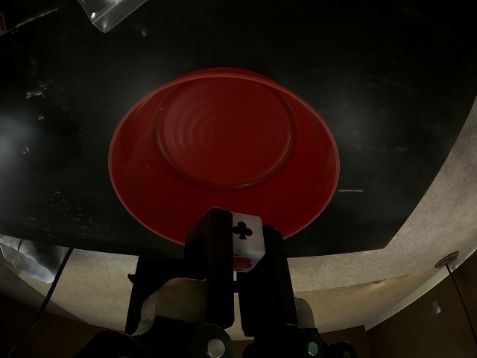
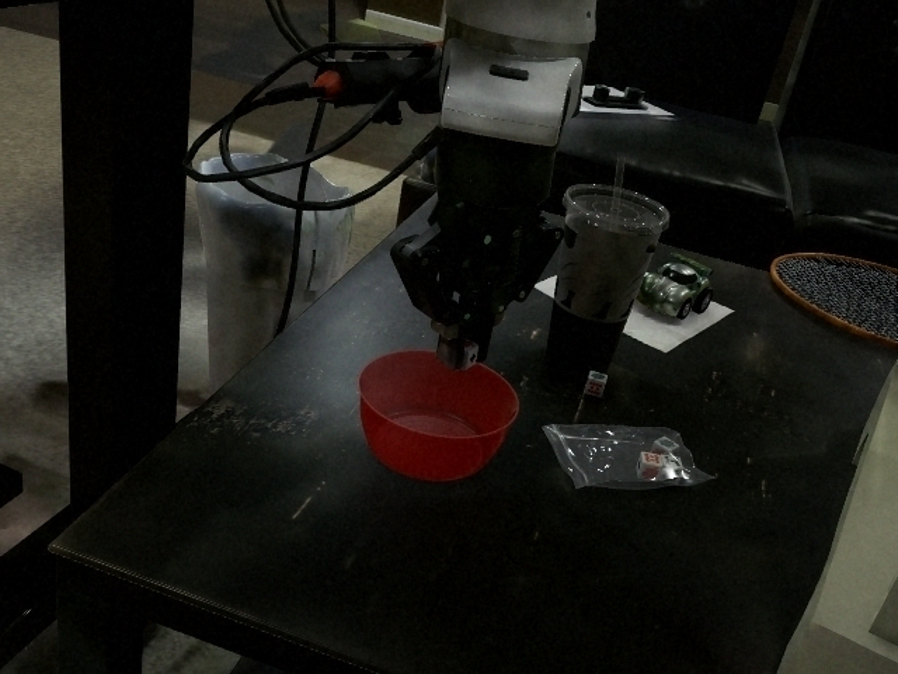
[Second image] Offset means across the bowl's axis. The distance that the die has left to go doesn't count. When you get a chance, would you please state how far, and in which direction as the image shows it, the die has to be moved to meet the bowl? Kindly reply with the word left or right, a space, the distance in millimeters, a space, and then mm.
left 11.7 mm
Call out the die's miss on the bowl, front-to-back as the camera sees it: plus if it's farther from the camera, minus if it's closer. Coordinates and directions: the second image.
-8.0 mm
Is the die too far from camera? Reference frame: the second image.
No
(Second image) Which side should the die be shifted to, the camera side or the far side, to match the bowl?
The far side, 8.0 mm.
